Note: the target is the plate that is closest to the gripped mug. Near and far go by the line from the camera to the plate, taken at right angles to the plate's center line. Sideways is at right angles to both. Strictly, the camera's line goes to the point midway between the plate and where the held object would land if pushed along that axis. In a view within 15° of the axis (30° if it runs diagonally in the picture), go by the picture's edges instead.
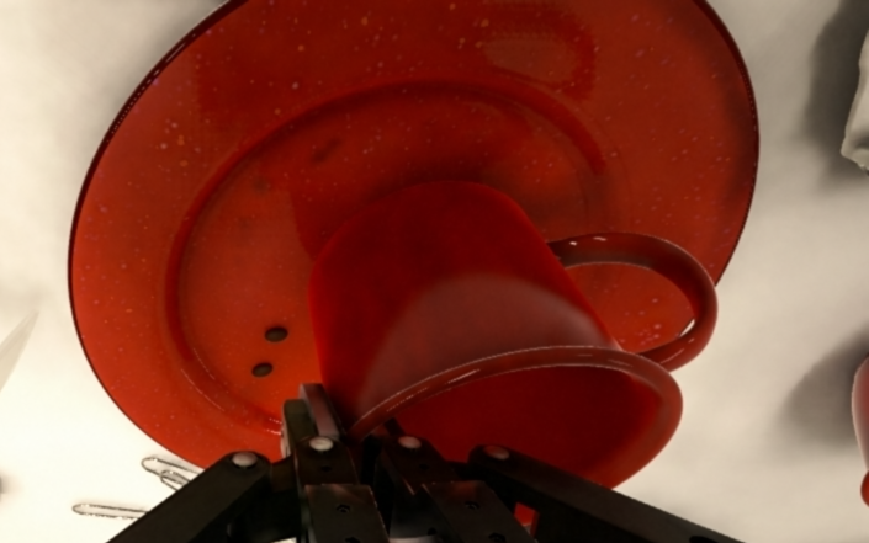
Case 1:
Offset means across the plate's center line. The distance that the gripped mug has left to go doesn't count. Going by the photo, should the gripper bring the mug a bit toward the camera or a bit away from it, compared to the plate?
A bit away from the camera, 18.3 mm.

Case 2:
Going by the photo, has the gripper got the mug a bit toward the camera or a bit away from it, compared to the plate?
A bit toward the camera, 18.3 mm.

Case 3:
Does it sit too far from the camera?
No.

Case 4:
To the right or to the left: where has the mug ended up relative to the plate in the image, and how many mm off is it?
To the right, 11.7 mm

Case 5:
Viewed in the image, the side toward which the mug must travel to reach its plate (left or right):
Left

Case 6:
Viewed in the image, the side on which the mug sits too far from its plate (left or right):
Right

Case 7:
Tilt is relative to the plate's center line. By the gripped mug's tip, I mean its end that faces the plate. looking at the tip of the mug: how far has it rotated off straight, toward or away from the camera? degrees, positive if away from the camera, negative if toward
-4°

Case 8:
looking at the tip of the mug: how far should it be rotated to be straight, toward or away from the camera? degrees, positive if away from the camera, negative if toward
+4°

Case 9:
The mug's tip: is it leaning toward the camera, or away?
toward
